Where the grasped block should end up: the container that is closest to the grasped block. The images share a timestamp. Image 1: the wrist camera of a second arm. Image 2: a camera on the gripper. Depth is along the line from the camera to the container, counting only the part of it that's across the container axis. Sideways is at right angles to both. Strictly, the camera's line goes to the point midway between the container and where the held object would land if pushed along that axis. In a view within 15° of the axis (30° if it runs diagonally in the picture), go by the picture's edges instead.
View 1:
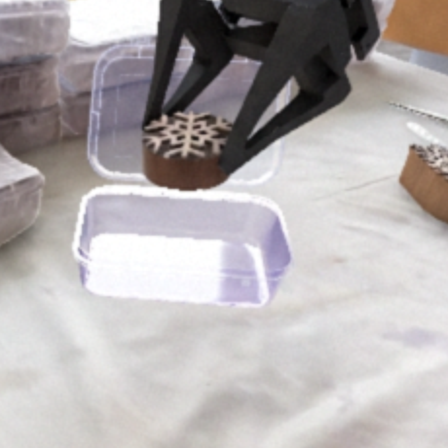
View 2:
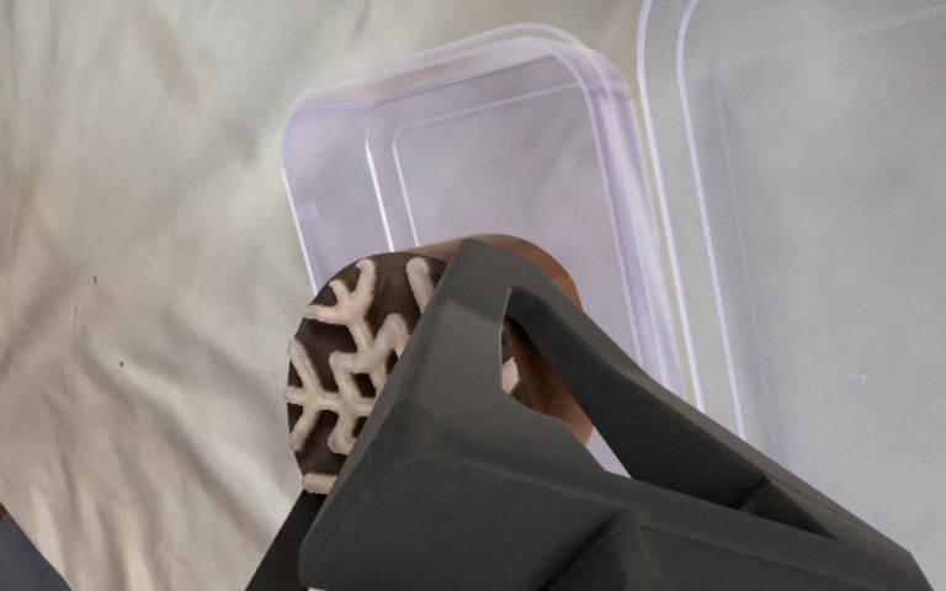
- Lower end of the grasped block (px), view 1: [185, 169]
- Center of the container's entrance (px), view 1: [182, 224]
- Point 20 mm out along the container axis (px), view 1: [187, 196]
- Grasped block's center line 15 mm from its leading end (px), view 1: [186, 146]
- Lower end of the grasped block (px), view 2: [479, 374]
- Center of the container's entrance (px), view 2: [465, 344]
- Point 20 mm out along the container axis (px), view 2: [419, 373]
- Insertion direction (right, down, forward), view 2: [0.50, -0.28, 0.82]
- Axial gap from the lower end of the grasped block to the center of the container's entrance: 27.4 mm
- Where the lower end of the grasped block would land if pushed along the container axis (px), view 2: [539, 331]
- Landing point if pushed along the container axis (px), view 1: [178, 207]
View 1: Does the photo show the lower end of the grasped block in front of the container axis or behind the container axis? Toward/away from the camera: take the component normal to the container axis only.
Behind
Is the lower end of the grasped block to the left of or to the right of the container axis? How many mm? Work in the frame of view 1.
4.3 mm left
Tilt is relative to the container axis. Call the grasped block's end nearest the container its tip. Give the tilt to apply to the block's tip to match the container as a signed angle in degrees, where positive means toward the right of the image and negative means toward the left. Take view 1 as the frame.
-7.7°
